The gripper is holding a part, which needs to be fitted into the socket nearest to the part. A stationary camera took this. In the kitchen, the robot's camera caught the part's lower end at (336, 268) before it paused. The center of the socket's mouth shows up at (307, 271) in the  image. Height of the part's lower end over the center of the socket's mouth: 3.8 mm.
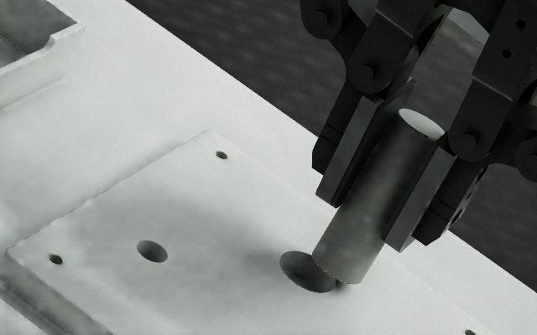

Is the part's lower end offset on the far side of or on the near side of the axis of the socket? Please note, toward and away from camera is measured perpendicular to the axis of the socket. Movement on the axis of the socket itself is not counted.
Far side

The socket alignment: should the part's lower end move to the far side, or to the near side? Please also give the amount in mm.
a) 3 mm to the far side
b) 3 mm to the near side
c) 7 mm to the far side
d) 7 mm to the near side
b

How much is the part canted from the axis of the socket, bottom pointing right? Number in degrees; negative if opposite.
-1

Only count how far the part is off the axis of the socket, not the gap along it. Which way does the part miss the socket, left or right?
right

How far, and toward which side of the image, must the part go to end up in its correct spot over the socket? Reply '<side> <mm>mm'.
left 6mm

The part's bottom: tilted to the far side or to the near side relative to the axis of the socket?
Near side

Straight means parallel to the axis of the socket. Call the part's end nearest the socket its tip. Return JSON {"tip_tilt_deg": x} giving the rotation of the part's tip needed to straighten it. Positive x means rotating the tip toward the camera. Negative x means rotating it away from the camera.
{"tip_tilt_deg": -10}
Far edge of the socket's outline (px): (316, 257)
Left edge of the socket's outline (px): (281, 255)
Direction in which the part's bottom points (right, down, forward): [-0.47, 0.81, 0.34]
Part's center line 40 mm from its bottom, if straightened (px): (399, 159)
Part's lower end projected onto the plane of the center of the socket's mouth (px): (330, 278)
